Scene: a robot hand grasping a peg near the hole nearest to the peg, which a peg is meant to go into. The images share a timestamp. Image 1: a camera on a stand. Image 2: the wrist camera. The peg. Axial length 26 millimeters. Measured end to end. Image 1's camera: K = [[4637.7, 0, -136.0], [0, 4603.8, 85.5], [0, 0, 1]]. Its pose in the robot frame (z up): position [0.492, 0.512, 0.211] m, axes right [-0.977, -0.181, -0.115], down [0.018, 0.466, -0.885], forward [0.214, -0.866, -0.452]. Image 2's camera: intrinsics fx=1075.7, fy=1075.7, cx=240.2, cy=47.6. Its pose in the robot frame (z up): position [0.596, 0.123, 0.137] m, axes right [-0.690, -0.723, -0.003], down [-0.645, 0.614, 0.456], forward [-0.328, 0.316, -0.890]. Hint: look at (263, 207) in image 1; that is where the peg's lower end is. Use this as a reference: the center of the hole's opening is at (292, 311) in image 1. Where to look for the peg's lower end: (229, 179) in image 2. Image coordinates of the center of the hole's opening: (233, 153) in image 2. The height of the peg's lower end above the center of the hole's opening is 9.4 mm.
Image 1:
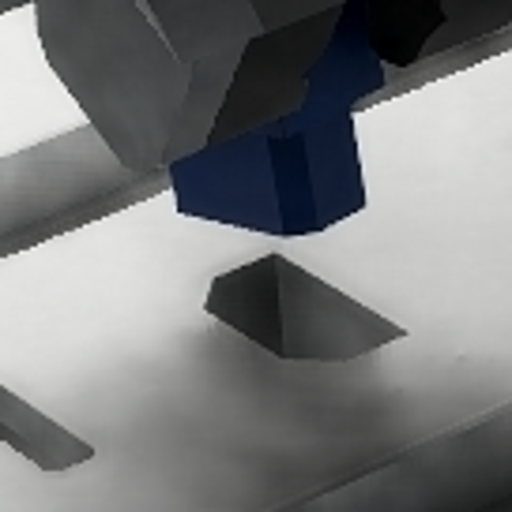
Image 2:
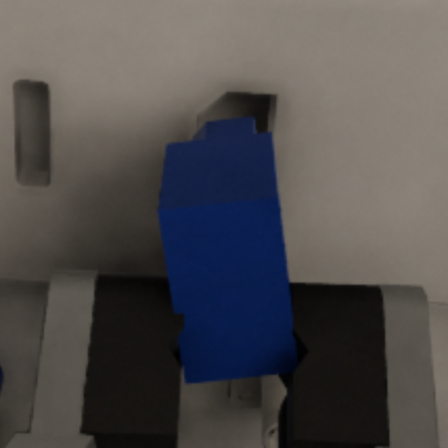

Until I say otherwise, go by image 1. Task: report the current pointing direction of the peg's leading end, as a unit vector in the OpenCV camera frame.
[0.18, 0.92, 0.34]
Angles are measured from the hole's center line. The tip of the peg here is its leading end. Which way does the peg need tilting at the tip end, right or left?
Left
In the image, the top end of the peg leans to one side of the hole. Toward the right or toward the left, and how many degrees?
Toward the left, 4°
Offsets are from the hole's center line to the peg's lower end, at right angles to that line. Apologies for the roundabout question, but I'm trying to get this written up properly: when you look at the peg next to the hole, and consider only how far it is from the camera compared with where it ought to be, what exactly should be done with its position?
Move it closer to the camera
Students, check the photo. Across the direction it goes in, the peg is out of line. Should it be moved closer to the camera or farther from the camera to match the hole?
Closer
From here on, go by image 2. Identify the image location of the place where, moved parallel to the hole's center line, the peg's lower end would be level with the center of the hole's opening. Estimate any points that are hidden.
(230, 139)
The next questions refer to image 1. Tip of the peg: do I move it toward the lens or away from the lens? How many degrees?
Away from the lens, 7°
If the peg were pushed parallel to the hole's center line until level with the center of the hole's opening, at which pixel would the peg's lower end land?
(271, 304)
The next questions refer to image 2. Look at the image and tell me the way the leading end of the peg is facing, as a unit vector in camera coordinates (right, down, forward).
[-0.01, -0.33, 0.94]
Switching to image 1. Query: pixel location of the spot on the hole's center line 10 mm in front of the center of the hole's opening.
(283, 208)
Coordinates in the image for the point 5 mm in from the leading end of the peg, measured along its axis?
(254, 152)
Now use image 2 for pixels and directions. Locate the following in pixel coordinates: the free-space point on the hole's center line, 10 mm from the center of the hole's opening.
(233, 196)
